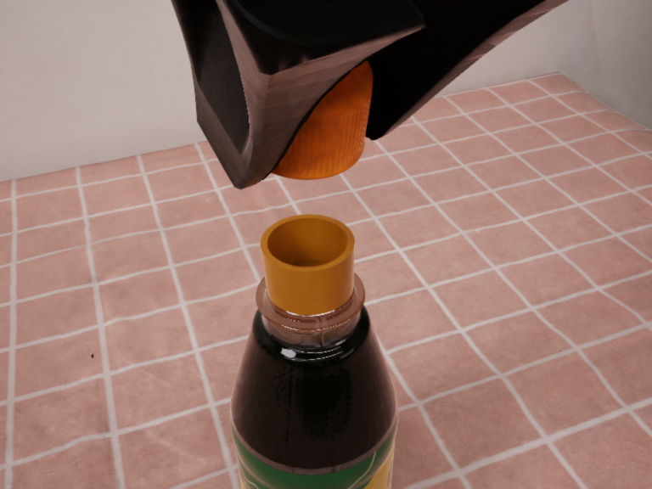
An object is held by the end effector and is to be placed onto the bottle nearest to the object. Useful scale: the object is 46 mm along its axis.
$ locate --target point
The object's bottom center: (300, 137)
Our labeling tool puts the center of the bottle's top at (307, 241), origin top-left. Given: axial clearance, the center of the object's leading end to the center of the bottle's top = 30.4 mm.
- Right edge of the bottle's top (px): (354, 239)
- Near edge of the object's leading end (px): (300, 181)
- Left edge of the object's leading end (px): (234, 133)
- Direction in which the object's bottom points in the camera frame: [-0.12, 0.66, 0.74]
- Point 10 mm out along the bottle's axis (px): (306, 210)
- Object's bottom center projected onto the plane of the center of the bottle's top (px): (304, 238)
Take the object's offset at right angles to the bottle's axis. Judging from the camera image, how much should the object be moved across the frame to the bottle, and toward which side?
0.8 mm toward the right
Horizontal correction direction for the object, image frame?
right
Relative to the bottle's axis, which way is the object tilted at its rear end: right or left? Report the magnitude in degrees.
Right, 7°
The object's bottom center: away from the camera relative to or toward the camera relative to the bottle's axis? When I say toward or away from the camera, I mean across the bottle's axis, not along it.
Away
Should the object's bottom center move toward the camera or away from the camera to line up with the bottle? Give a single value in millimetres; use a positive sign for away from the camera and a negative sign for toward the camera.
-1.4
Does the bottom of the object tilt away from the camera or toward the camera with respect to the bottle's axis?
Away
